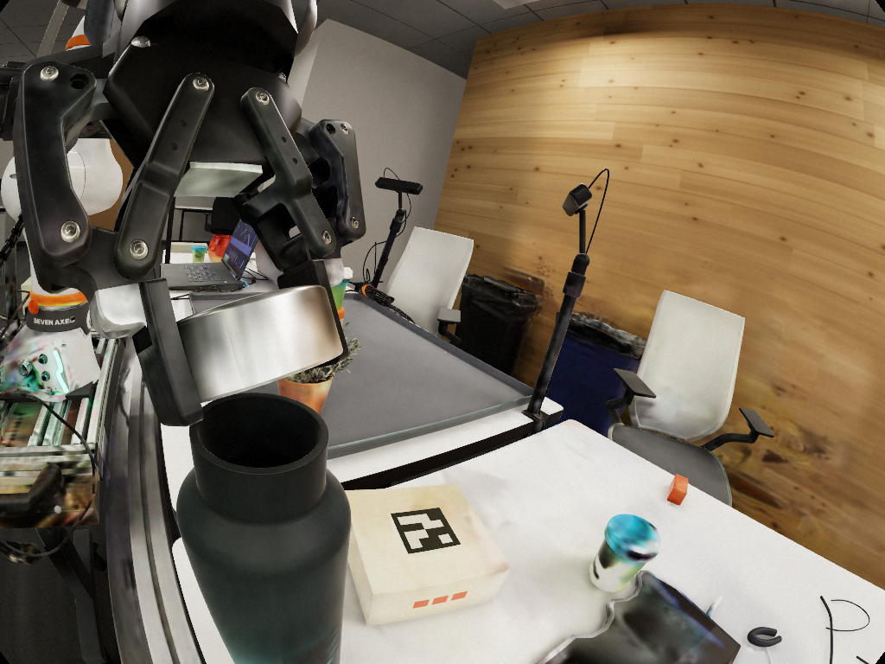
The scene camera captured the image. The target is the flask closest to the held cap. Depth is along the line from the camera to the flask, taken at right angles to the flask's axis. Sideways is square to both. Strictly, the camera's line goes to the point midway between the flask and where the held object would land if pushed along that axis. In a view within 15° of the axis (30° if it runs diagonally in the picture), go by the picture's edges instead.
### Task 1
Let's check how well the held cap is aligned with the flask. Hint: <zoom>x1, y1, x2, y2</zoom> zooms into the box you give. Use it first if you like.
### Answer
<zoom>160, 290, 400, 530</zoom>
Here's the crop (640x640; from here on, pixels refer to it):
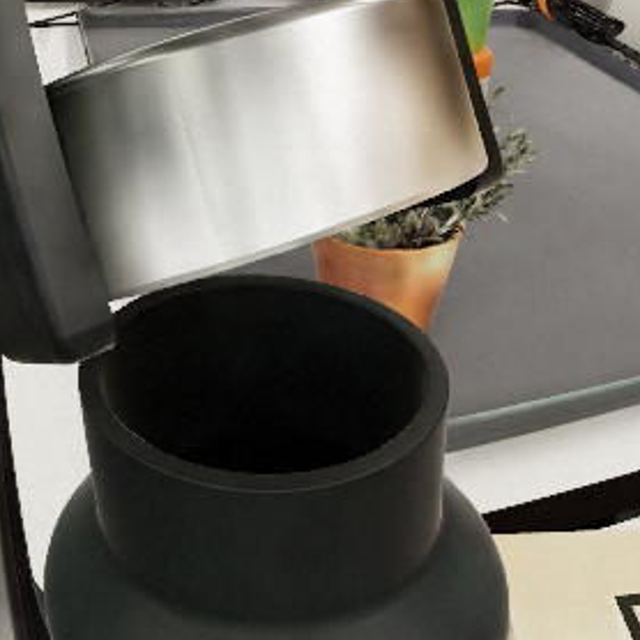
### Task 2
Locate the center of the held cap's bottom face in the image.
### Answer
(267, 234)
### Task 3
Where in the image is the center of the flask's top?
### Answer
(263, 364)
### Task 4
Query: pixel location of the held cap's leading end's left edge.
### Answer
(52, 303)
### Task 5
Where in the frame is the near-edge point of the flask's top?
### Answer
(267, 491)
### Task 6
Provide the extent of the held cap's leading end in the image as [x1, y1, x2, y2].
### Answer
[48, 164, 489, 312]
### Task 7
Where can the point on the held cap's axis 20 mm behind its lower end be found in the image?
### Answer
(220, 70)
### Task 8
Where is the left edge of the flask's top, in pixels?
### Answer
(77, 357)
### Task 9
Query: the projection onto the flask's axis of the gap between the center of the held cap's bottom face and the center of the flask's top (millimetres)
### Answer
18 mm
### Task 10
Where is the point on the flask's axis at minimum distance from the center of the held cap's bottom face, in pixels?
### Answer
(262, 234)
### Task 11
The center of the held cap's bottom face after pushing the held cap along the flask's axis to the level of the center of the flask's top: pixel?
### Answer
(267, 364)
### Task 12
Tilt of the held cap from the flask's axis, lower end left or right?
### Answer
Right
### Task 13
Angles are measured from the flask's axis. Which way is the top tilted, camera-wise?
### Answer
Away from the camera.
